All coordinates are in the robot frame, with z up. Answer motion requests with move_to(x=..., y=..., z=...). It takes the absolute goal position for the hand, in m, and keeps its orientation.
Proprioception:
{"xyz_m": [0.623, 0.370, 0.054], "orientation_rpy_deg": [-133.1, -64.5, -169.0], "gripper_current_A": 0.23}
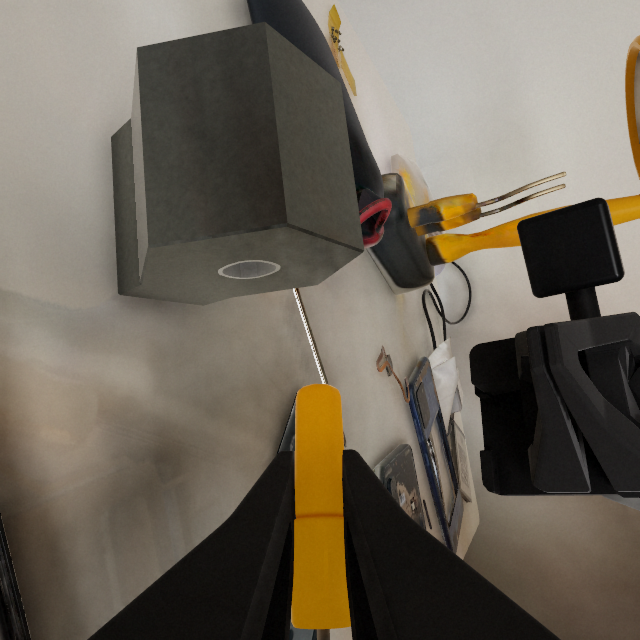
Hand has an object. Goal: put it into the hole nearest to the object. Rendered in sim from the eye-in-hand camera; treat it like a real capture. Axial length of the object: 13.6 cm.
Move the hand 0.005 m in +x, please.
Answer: move_to(x=0.628, y=0.370, z=0.054)
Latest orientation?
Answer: [-133.1, -64.5, -169.0]
